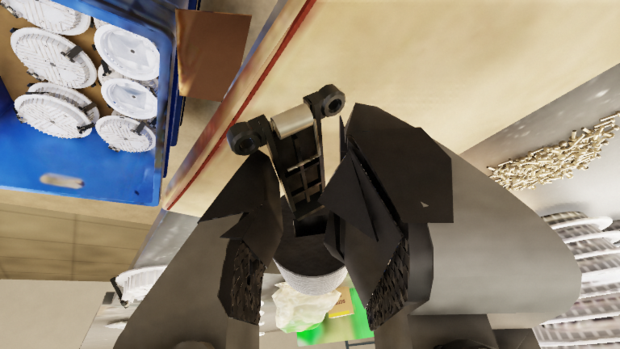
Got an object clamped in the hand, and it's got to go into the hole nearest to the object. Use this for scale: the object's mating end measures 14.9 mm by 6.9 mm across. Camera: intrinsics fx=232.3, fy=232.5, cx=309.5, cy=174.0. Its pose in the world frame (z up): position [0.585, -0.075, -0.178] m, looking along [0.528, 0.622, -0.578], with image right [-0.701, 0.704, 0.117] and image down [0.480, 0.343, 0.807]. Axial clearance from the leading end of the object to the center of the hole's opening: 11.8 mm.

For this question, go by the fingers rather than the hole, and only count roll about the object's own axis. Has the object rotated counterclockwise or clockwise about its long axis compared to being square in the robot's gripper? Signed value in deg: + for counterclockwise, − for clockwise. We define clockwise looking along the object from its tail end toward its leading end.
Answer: 27
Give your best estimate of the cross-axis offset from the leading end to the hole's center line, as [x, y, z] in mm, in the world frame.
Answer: [-0.3, 0.3, 3.4]
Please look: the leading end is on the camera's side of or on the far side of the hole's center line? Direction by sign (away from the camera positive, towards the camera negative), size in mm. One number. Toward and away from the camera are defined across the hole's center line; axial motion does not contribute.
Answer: 3
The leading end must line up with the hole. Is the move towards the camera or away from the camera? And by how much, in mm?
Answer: towards, 3 mm
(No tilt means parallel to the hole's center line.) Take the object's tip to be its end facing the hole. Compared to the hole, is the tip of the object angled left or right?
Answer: Right.
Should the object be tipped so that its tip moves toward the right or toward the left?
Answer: Its tip should move toward the left.
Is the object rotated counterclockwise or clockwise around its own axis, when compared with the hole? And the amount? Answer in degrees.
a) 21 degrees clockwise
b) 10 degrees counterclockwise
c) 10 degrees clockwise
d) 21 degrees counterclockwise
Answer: d
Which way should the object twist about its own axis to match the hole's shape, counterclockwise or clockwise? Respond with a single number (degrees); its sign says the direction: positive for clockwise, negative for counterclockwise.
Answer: 21
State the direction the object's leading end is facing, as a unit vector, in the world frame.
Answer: [0.64, 0.77, -0.02]
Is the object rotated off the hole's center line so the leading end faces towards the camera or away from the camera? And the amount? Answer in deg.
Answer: away, 1 degree
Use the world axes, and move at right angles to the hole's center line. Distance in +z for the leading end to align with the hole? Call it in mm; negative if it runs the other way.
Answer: 3
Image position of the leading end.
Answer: (309, 206)
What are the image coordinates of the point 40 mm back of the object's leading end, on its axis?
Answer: (295, 137)
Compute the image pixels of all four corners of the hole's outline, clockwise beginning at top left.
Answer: (292, 219), (329, 214), (333, 232), (294, 237)
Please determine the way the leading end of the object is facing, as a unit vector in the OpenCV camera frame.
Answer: [0.09, 0.56, 0.82]
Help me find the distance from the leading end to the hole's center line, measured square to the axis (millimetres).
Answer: 3 mm
